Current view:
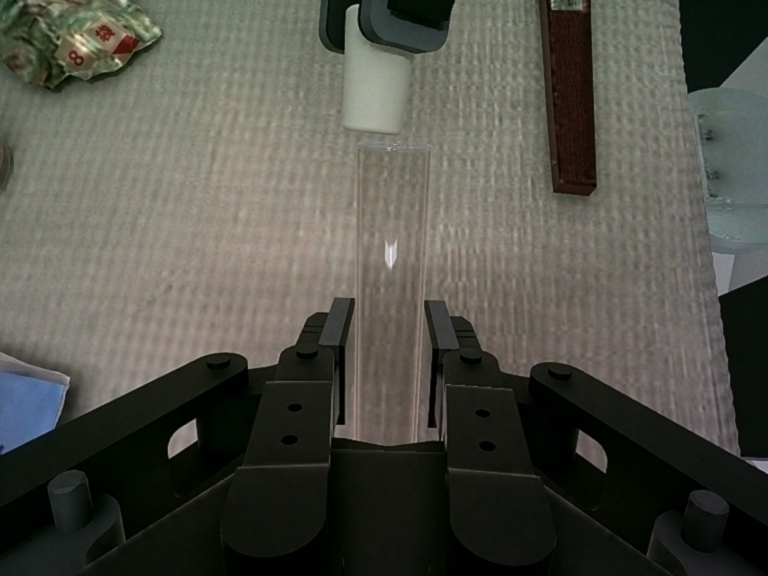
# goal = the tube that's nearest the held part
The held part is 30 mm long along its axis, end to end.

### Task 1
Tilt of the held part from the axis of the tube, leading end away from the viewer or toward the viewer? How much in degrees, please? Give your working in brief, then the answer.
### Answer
If it were straight, the held part would be seen about 87° from end-on
It's seen about 91° from end-on
Its back end leans 91 - 87 = 4° away from the viewer, so its leading end points toward the viewer
So: Toward, 4 degrees
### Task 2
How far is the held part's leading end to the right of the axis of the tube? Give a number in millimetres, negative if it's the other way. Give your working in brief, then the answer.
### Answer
Leading end at (371, 132), tube at (394, 144)
Gap along the axis ≈ 2.3 mm
Pushed straight in, it lands at (371, 141)
Its miss has a component of 23.1 px to the left
Scale that way ≈ 3.71 px/mm
Offset = 23.1 / 3.71 = 6.2 mm
So: -6.2
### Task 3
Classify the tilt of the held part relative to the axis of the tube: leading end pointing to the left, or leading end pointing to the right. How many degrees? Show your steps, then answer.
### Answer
Leading end at (371, 132)
20 mm back along its center line: (379, 54)
If it were straight, that would be at (372, 53)
The difference has a component of 6.2 px to the right
At about 3.8 px/mm, that's 6.2 / 3.8 = 1.6 mm
Its back end leans asin(1.6 / 20) = 5° that way, so its leading end points to the left
So: Left, 5 degrees
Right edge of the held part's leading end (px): (401, 136)
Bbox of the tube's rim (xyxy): [360, 141, 427, 146]
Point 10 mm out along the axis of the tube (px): (395, 103)
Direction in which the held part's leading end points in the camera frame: [-0.11, 0.96, 0.26]
